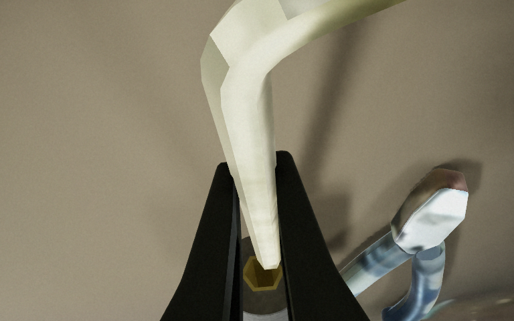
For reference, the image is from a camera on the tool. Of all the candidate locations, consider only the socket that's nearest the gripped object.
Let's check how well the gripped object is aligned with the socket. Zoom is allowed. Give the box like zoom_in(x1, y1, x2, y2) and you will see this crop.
zoom_in(220, 210, 320, 310)
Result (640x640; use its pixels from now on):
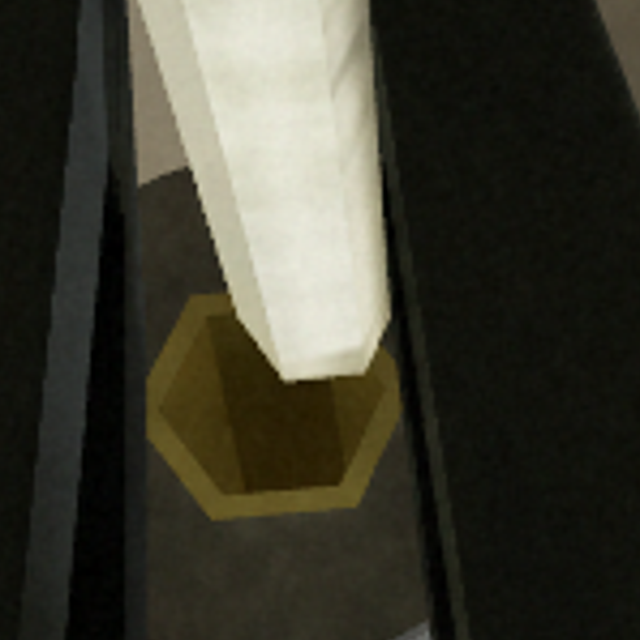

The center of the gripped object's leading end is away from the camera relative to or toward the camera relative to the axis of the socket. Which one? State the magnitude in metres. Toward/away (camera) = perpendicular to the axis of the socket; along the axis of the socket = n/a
Away, 0.0021 m

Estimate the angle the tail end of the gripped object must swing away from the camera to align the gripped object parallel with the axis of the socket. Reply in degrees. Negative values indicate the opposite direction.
16
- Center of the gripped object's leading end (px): (317, 307)
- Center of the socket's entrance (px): (271, 399)
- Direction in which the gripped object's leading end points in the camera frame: [0.05, 0.32, 0.95]
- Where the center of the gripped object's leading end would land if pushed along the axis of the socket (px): (325, 357)
